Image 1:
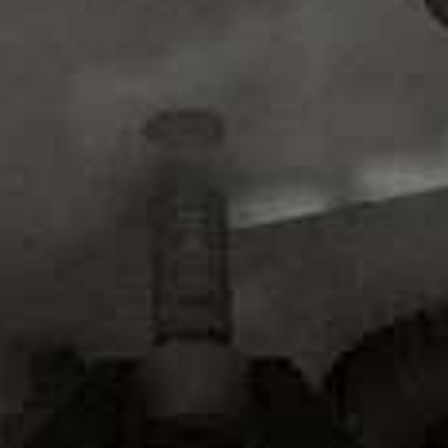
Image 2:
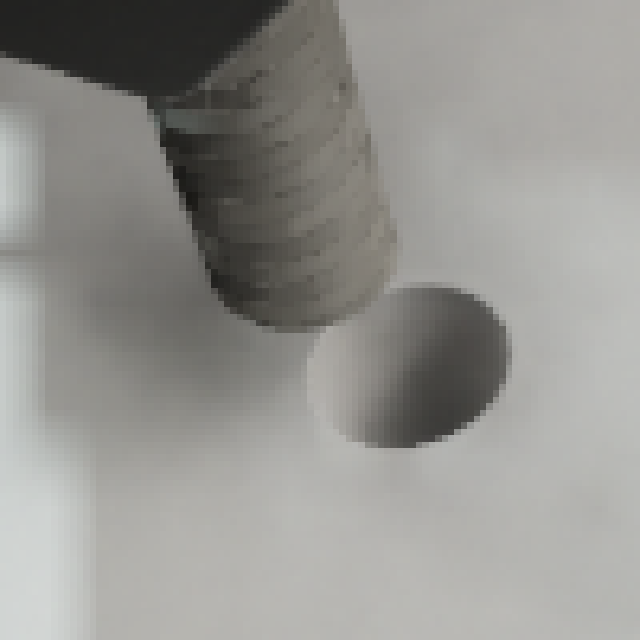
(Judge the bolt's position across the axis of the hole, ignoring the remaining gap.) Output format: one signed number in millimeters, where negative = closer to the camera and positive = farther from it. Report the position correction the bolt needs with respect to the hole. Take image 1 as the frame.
-3.2
